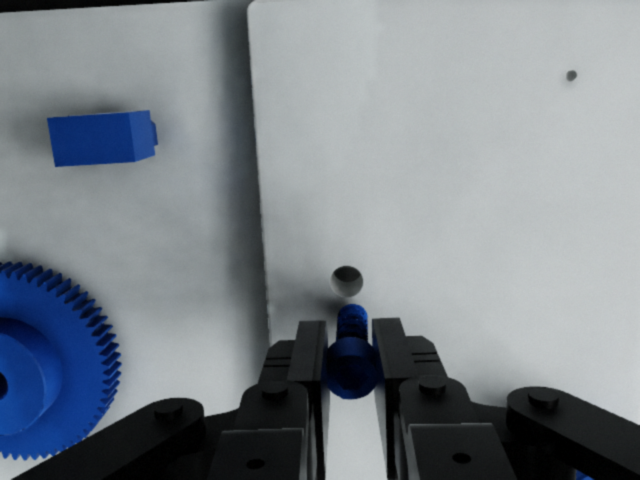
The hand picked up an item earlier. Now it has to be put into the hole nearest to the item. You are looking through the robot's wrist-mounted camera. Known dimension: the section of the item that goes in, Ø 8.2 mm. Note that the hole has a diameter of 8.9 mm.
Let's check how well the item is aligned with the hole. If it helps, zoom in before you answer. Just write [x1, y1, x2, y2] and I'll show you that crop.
[240, 230, 400, 390]
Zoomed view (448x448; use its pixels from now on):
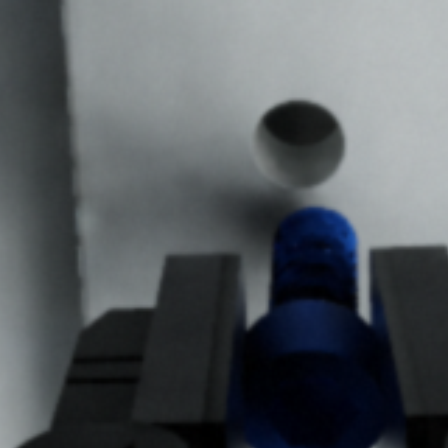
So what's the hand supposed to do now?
Tilt the item's rear end 10° to the near side, pivoting on its leading end. Shift the item 2.2 mm left and 8.7 mm to the near side. Then slide it straight in.
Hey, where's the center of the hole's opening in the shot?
(298, 144)
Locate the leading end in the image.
(314, 242)
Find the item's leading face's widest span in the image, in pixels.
85 px
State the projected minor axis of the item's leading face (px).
72 px
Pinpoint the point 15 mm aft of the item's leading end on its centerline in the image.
(312, 326)
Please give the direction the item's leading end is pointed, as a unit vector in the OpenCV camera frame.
[0.06, -0.40, 0.91]
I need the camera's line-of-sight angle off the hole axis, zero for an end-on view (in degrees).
18°
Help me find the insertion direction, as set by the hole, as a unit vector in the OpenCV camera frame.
[0.06, -0.24, 0.97]
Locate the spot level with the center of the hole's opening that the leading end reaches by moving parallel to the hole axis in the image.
(315, 229)
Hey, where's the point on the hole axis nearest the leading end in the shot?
(297, 156)
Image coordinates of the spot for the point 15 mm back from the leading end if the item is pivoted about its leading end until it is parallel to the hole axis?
(312, 301)
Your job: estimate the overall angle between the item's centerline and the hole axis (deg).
10°
